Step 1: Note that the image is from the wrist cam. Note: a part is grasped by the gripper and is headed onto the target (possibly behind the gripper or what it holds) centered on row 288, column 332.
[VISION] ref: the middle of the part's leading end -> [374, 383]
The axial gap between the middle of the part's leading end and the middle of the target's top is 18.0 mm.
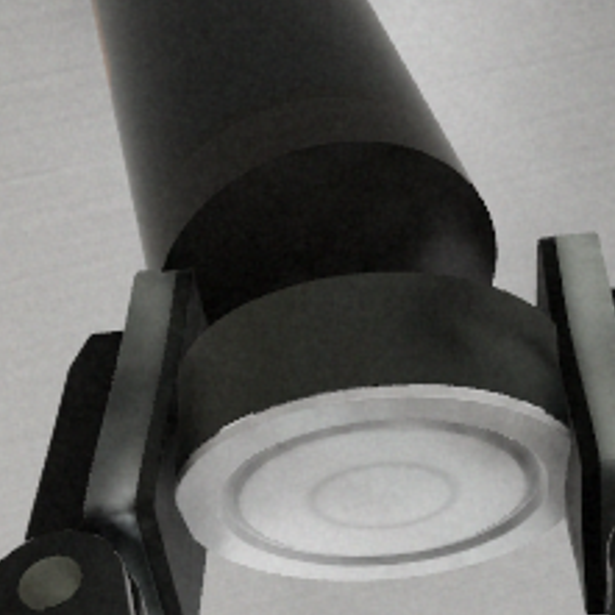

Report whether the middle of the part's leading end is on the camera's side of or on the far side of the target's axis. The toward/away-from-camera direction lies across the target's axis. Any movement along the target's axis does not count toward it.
Camera's side
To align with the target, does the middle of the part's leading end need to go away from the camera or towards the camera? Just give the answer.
Away
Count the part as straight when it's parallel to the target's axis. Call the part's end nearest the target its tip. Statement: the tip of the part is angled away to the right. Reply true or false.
true
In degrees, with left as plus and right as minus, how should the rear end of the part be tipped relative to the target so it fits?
-15°
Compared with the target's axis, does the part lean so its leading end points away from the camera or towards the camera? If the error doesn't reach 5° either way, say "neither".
Towards
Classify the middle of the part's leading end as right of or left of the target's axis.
Right
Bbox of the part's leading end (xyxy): [178, 272, 568, 471]
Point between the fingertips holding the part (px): [374, 301]
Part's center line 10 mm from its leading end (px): [381, 471]
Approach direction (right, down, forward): [-0.28, -0.55, 0.79]
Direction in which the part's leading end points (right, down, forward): [-0.08, -0.77, 0.63]
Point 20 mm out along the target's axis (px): [378, 408]
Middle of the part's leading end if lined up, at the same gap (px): [373, 395]
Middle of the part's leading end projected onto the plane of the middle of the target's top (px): [333, 277]
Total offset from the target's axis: 1.6 mm
